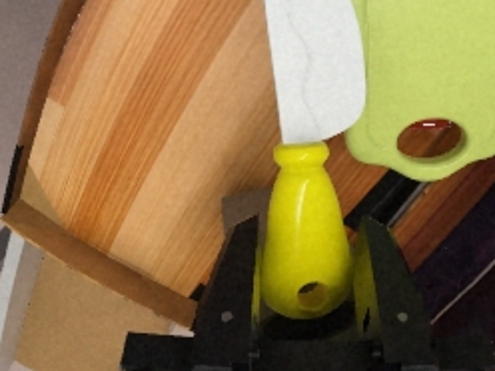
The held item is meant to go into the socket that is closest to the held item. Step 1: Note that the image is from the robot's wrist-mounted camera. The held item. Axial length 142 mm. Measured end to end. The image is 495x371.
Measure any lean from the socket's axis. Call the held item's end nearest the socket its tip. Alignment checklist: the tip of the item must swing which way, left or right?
right

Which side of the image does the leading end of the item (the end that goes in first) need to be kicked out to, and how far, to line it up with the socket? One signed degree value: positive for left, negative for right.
-6°

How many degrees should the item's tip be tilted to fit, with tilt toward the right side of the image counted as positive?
6°

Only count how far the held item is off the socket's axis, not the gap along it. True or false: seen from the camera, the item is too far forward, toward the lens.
False

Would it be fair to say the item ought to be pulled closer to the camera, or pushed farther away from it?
pulled

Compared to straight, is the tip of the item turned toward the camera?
Yes
